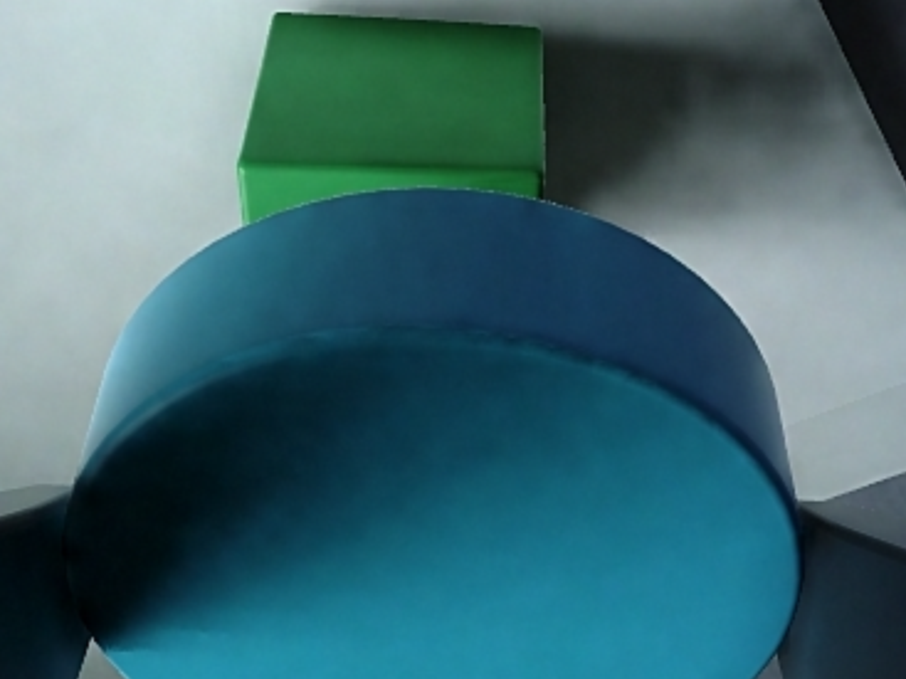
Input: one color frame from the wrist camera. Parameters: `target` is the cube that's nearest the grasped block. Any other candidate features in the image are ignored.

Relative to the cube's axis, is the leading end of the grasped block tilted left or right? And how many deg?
1° left

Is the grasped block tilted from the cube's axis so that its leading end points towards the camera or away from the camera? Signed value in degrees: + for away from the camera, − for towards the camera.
0

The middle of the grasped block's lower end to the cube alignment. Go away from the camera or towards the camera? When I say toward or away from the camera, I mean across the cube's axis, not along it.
Away

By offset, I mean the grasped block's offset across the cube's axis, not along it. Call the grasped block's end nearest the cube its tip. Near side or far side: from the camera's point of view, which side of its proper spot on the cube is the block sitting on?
Near side

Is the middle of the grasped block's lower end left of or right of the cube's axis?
Right

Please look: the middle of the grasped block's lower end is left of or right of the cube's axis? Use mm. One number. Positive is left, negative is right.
-5.0

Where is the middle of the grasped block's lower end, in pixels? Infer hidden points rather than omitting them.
(439, 450)

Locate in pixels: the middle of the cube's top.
(392, 287)

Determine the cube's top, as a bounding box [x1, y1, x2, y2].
[231, 161, 548, 397]

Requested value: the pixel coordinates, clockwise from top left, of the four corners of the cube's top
(231, 161), (548, 172), (532, 397), (256, 388)

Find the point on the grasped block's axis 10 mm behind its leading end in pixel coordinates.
(435, 552)

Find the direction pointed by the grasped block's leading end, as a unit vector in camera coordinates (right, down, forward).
[0.02, -0.69, 0.72]

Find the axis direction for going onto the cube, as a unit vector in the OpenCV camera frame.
[0.03, -0.68, 0.73]

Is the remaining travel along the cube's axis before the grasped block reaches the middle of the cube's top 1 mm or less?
No

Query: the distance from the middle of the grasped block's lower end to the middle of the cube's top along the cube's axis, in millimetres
25.2

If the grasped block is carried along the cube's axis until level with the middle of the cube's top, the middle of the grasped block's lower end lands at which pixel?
(450, 244)

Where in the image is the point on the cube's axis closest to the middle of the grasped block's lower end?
(372, 493)
